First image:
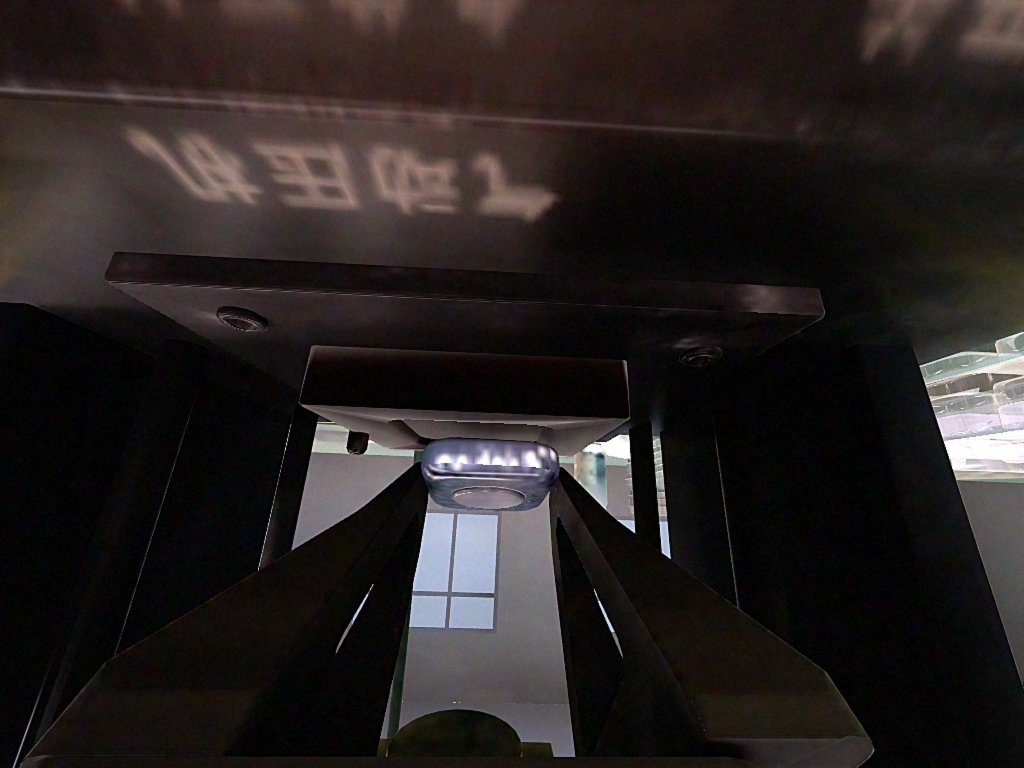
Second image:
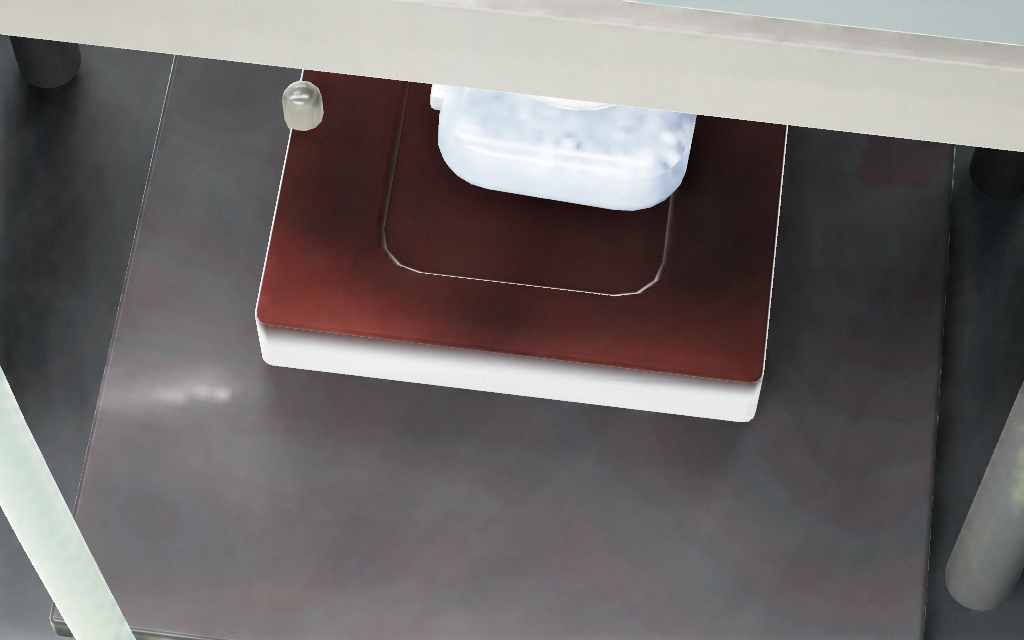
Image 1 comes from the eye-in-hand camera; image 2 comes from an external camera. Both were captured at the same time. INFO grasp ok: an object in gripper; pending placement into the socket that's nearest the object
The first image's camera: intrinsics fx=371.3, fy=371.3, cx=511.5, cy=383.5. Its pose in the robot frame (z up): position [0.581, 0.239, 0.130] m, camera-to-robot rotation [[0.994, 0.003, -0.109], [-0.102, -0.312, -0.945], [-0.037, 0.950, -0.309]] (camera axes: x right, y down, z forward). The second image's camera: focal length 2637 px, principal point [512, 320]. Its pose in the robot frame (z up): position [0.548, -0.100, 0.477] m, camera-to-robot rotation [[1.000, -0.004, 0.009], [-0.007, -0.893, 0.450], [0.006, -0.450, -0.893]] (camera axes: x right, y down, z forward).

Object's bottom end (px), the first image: [489, 464]
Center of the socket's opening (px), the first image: [475, 438]
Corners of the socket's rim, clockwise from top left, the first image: [379, 418], [558, 425], [538, 451], [418, 446]
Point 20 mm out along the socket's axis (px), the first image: [470, 501]
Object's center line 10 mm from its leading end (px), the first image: [488, 496]
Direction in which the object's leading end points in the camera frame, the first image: [0.02, -0.85, 0.52]
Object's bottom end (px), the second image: [574, 104]
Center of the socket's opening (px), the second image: [537, 143]
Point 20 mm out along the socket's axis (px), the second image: [539, 77]
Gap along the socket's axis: 9 mm
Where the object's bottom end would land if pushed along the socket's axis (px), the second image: [573, 132]
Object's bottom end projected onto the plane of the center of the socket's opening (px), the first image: [491, 437]

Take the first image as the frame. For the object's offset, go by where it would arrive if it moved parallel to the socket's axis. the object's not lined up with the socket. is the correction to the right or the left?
to the left

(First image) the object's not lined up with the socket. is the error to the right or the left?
to the right

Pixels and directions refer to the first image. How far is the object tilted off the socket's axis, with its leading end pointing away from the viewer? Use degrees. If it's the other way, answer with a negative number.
14

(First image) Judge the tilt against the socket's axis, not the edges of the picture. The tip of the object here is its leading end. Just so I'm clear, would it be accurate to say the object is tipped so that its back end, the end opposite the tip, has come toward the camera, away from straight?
Yes

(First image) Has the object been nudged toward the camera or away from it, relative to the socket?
Toward it
